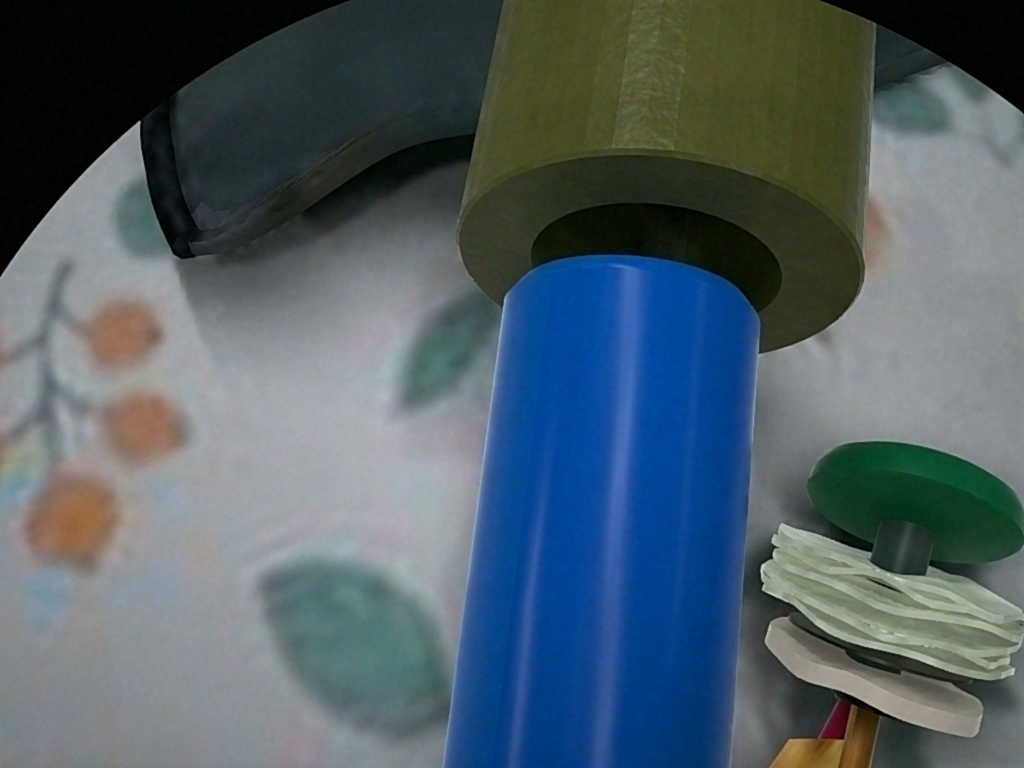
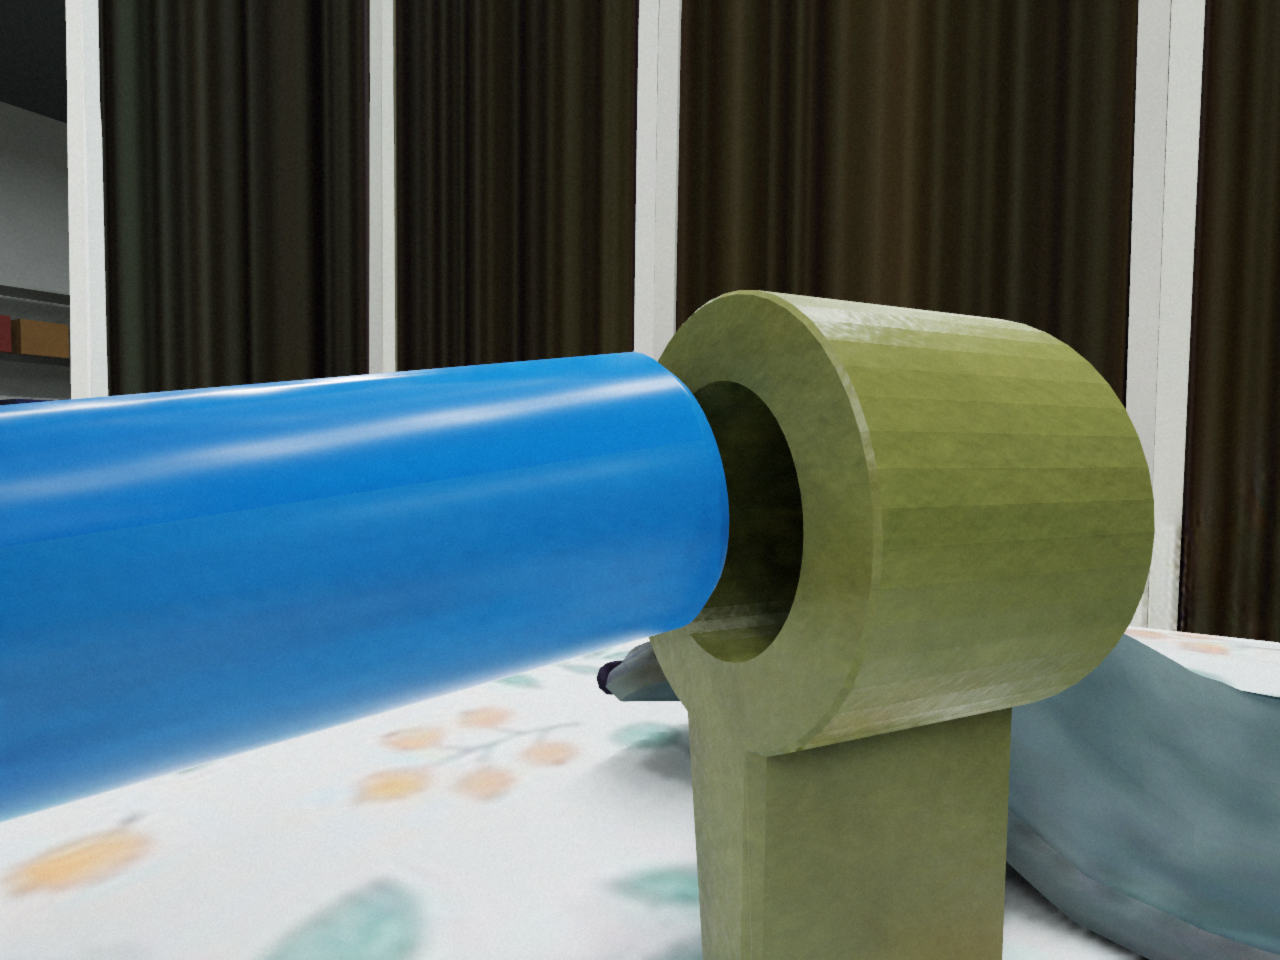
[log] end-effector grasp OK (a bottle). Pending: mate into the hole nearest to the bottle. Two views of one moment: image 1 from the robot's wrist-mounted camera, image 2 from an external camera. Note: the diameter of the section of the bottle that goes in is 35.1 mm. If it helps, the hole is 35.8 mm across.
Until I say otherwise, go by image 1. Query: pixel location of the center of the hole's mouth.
x=654, y=272
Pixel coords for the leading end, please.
x=632, y=298
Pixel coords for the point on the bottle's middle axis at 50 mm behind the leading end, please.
x=595, y=667
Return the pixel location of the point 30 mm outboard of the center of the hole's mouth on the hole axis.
x=629, y=467
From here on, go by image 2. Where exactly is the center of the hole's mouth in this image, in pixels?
x=716, y=520
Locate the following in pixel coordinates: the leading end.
x=660, y=488
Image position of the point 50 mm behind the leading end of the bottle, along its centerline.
x=213, y=569
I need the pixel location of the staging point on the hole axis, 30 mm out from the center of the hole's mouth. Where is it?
x=484, y=529
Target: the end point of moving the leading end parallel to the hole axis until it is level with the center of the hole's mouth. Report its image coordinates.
x=706, y=487
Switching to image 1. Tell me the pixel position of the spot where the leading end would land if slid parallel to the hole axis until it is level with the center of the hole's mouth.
x=638, y=255
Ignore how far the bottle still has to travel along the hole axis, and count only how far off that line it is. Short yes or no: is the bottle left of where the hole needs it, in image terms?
Yes
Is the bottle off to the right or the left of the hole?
It's off to the left.
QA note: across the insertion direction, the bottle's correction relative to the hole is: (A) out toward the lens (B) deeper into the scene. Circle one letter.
B
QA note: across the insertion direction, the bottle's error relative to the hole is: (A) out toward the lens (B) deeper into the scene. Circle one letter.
A
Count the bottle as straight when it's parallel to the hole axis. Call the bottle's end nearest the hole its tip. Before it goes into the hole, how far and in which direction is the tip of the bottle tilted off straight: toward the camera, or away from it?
8° toward the camera
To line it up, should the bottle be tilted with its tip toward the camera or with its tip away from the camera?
Tilt it 8° with its tip away from the camera.
